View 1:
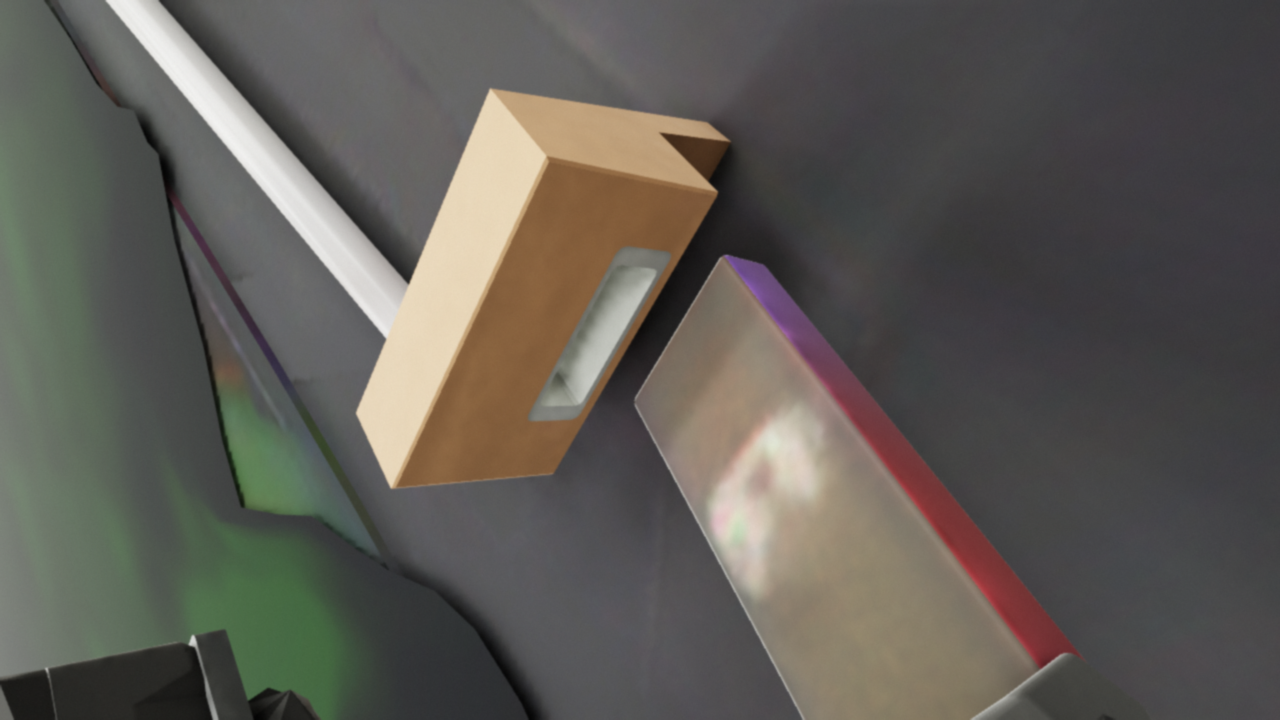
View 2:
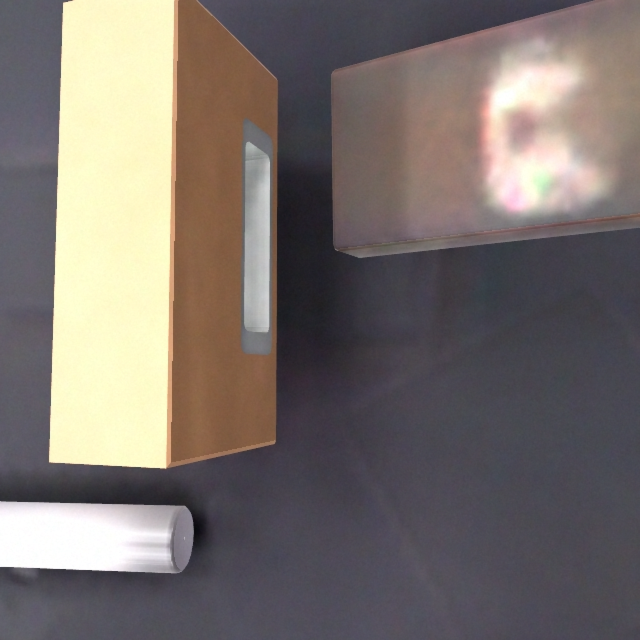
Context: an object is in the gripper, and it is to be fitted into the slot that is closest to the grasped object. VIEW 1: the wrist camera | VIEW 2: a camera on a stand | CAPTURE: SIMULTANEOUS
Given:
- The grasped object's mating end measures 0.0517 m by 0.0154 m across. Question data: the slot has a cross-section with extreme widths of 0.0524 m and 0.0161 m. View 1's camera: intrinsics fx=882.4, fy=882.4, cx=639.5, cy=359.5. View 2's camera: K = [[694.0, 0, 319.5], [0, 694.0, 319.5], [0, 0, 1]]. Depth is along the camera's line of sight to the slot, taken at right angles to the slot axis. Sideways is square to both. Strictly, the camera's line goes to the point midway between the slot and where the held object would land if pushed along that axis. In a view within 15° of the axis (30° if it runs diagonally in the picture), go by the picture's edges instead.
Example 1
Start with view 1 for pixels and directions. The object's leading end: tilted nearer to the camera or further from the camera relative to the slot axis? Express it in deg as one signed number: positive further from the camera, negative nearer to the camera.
9

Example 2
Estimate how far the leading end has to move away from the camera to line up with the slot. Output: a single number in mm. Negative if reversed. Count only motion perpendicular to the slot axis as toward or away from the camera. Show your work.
View 1: leading end at (695,333), slot at (596,339)
View 2: leading end at (342,165), slot at (257,239)
Let g be the gap along the axis, d the offset away from view 1's camera, and s the offset to the right in view 1
s ≈ 22.8 mm
In view 1 it looks 14.3 mm out along the axis: 0.8 g + 0.6 d - 0.03 s = 14.3
In view 2 it looks -18.9 mm across the axis (down is positive): 0.72 d - 0.69 s = -18.9
Solving: g = 22.0 mm, d = -4.4 mm
Final answer: 4.4

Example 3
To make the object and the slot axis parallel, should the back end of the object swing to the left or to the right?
Right
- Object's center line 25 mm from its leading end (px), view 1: (735,395)
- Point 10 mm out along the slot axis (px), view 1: (613,362)
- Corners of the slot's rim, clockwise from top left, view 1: (615,264), (659,269), (580,405), (537,406)
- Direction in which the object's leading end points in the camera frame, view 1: [-0.36, -0.64, 0.68]
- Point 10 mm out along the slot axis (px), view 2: (290,236)
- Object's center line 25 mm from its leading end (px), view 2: (424,150)
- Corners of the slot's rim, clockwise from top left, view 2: (245,139), (270,156), (269,333), (244,330)
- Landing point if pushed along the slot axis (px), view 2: (271,173)
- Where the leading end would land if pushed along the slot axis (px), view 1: (653,283)

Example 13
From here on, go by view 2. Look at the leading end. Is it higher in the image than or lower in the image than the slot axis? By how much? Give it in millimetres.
18.2 mm higher

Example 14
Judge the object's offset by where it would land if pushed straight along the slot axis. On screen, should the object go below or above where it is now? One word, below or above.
below
